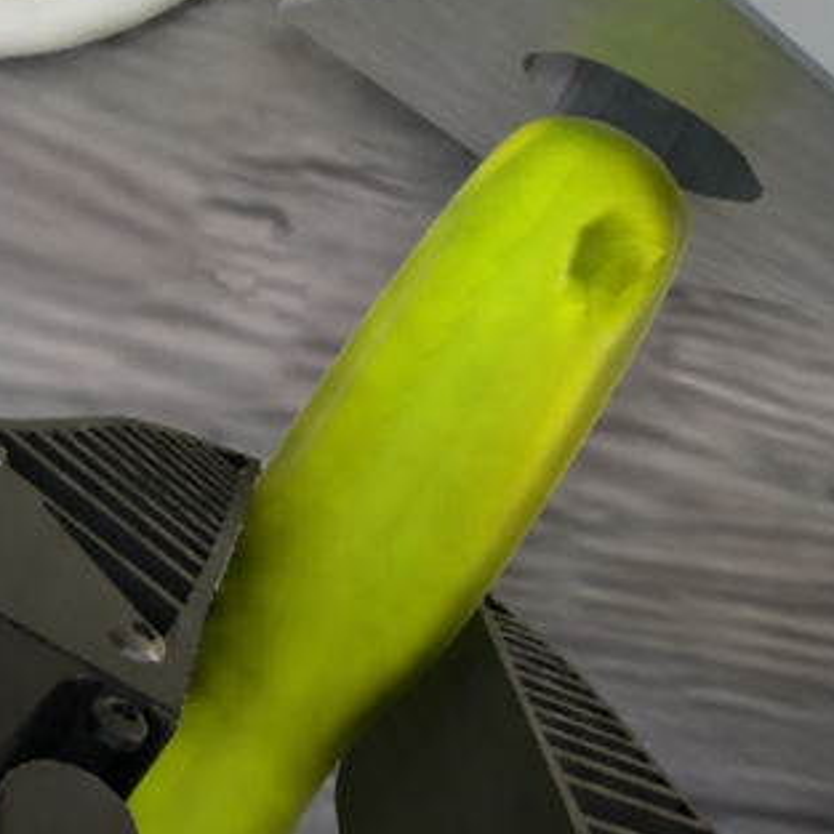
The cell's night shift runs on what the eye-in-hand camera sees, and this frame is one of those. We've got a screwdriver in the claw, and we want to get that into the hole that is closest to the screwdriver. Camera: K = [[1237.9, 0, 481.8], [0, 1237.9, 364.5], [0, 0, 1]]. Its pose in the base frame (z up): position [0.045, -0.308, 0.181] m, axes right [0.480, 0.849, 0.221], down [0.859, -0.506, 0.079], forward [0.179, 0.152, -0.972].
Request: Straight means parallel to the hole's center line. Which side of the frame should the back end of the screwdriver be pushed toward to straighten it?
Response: Right
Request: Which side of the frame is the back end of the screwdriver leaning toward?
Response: Left
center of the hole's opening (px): (640, 129)
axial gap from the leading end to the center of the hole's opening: 0.6 mm
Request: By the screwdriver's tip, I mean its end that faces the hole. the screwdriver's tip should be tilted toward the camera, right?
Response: no
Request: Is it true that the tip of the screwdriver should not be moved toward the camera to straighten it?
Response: Yes
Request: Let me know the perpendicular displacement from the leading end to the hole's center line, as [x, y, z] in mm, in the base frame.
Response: [-0.7, -0.4, 4.3]
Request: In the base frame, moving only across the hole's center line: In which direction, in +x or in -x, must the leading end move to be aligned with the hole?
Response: -x
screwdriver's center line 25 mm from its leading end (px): (495, 348)
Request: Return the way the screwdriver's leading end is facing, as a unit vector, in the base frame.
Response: [-0.46, 0.88, 0.10]
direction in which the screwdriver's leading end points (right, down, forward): [0.55, -0.84, -0.05]
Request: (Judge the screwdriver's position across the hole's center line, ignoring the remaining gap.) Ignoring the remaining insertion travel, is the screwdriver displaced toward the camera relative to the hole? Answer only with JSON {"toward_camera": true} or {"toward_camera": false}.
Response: {"toward_camera": false}
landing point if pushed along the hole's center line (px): (632, 138)
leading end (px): (629, 143)
